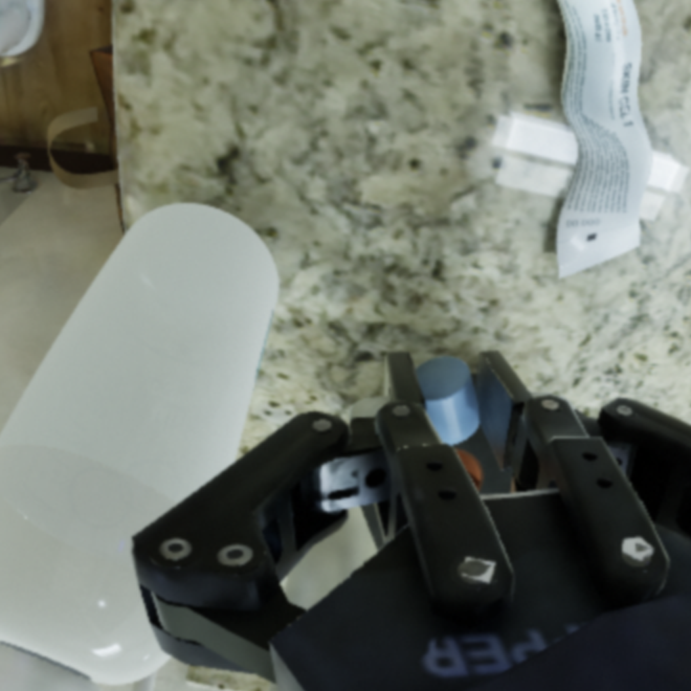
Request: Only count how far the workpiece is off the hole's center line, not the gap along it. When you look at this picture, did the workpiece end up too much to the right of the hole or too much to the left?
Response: right
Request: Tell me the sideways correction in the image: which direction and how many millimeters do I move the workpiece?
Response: Left, 4.5 mm
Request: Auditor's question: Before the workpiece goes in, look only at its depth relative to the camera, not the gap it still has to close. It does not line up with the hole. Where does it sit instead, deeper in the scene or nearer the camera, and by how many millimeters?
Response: Deeper in the scene, 10.3 mm
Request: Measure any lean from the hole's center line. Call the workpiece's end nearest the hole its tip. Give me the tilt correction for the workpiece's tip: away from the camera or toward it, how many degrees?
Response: Away from the camera, 7.4°
